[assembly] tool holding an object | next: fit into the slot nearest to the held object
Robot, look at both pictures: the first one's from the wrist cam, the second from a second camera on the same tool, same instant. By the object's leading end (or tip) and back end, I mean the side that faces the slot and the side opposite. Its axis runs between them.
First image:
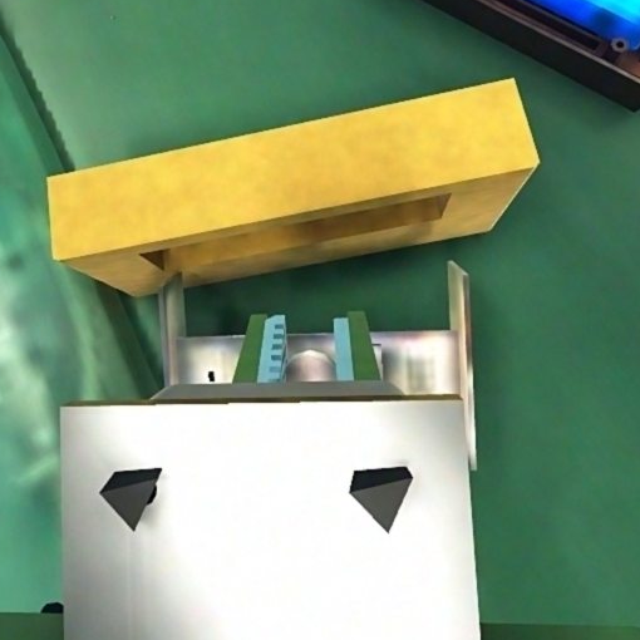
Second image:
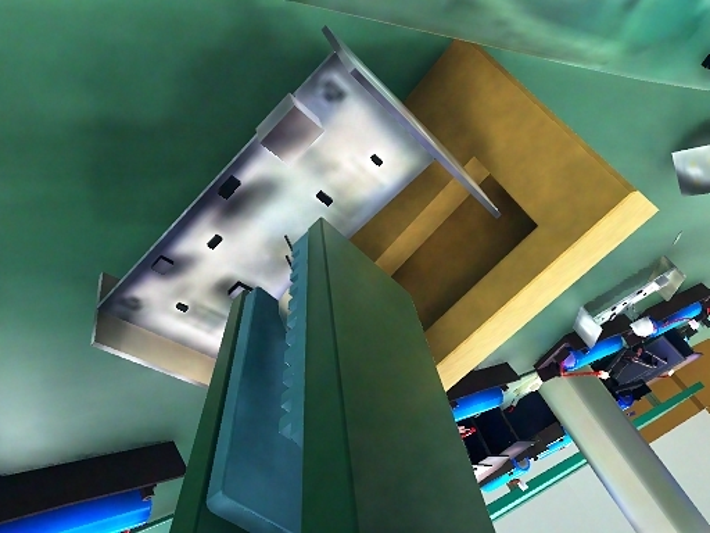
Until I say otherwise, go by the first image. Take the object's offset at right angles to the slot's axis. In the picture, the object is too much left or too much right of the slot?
Too much right
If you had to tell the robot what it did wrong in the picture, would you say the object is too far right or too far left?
I'd say it's too far right.
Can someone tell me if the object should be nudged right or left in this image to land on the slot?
It should be nudged left.
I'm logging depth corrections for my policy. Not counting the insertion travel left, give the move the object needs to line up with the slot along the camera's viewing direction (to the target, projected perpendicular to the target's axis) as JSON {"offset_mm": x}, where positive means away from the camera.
{"offset_mm": -3.2}
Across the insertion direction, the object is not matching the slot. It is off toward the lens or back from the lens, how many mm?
Back from the lens, 3.2 mm.
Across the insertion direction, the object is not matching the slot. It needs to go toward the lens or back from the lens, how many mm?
Toward the lens, 3.2 mm.
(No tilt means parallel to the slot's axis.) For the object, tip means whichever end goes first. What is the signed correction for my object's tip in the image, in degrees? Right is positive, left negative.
-7°
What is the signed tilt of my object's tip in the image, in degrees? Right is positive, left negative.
7°
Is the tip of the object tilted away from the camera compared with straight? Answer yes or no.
no
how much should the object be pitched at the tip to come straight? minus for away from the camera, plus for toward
-21°
